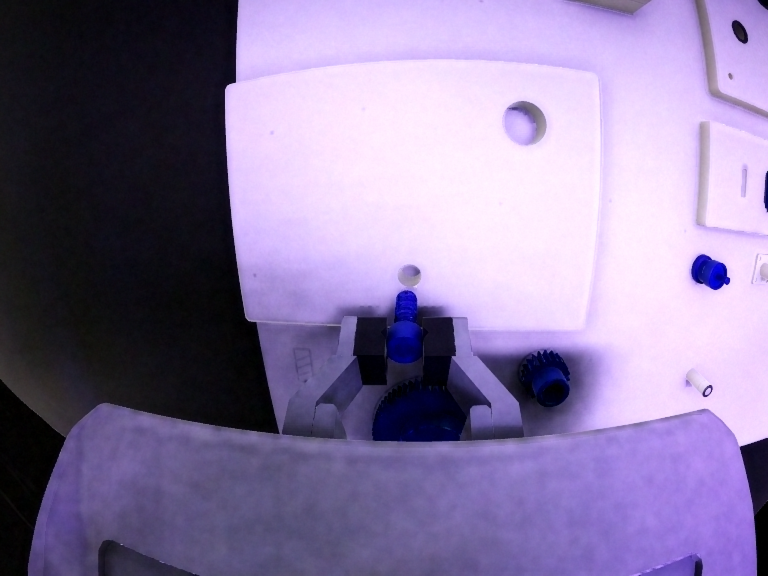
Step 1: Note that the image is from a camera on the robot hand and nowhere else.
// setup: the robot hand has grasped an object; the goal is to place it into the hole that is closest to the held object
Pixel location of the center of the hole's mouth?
[409, 275]

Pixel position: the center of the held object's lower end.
[406, 298]

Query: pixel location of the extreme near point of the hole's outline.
[411, 264]

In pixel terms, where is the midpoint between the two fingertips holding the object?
[405, 325]

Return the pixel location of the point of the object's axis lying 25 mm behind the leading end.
[405, 343]

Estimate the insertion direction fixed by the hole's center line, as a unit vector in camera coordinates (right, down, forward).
[0.13, -0.32, 0.94]

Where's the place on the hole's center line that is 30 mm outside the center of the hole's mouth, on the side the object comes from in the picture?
[402, 303]

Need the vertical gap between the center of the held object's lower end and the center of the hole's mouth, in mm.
2 mm

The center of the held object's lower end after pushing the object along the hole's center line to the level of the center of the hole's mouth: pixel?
[407, 297]

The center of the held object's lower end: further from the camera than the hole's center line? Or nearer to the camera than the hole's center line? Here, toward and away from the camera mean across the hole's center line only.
further

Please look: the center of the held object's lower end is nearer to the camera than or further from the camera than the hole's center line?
further

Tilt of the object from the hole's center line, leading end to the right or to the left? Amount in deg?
left, 6°

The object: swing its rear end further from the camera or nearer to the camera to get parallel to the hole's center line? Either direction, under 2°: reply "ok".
nearer

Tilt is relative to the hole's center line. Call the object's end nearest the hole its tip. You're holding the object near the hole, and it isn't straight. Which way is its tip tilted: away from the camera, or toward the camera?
toward
